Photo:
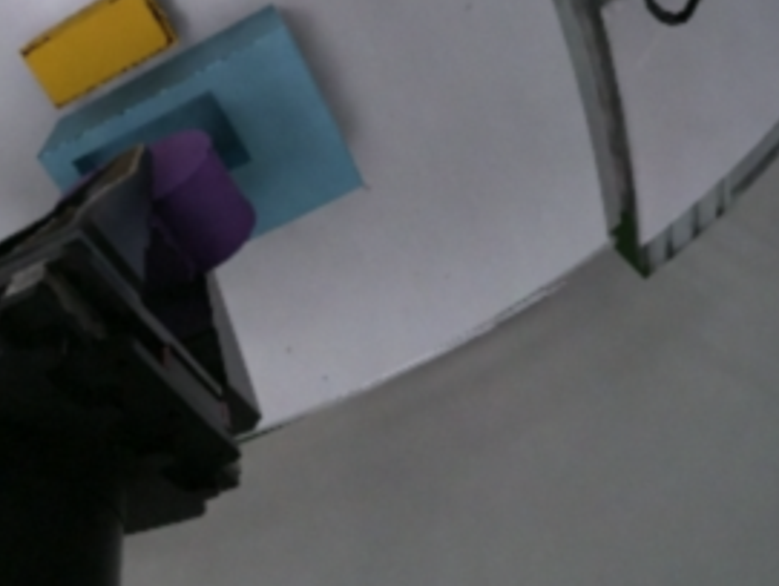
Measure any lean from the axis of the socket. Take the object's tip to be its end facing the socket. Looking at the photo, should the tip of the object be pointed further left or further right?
It should be pointed further left.
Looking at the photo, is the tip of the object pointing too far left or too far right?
It's pointing too far right.
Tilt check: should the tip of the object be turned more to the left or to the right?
left
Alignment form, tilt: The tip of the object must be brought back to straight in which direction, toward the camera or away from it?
The tip must be brought back 6° away from the camera.
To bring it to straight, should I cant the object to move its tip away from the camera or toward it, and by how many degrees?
Tip away from the camera, 6°
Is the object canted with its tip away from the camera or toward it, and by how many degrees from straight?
Tip toward the camera, 6°
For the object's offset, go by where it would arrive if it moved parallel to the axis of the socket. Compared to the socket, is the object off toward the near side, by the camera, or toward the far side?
Toward the near side, 6 mm.
